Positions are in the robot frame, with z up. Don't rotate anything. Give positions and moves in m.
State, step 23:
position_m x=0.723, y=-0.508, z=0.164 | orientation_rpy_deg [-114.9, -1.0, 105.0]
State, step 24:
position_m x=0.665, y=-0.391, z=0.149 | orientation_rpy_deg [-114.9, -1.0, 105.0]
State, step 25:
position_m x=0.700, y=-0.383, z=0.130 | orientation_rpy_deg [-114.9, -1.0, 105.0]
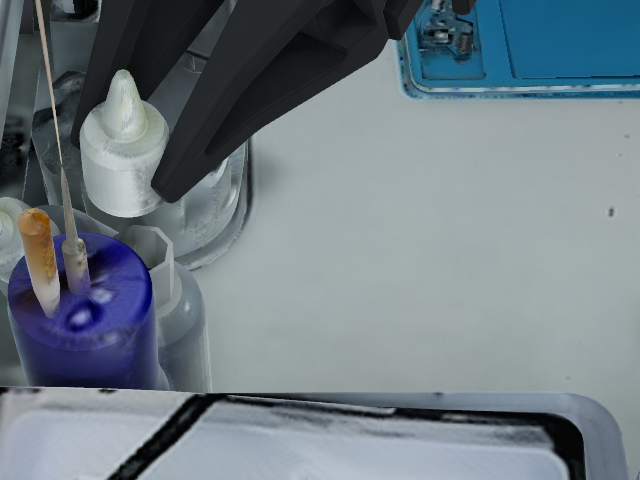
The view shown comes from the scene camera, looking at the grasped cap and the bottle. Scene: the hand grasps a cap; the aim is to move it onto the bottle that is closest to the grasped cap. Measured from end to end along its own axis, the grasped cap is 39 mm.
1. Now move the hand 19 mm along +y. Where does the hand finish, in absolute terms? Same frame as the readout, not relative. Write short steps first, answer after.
Now at x=0.700, y=-0.383, z=0.130
Move by x=0.000, y=0.019, z=0.000
x: 0.700 + 0.000 = 0.700
y: -0.383 + 0.019 = -0.364
z: 0.130 + 0.000 = 0.130
Answer: x=0.700, y=-0.364, z=0.130
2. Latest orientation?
[-114.9, -1.0, 105.0]
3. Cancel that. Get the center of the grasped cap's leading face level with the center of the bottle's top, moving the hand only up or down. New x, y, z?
x=0.700, y=-0.383, z=0.097
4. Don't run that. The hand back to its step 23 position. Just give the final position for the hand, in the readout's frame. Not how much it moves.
x=0.723, y=-0.508, z=0.164
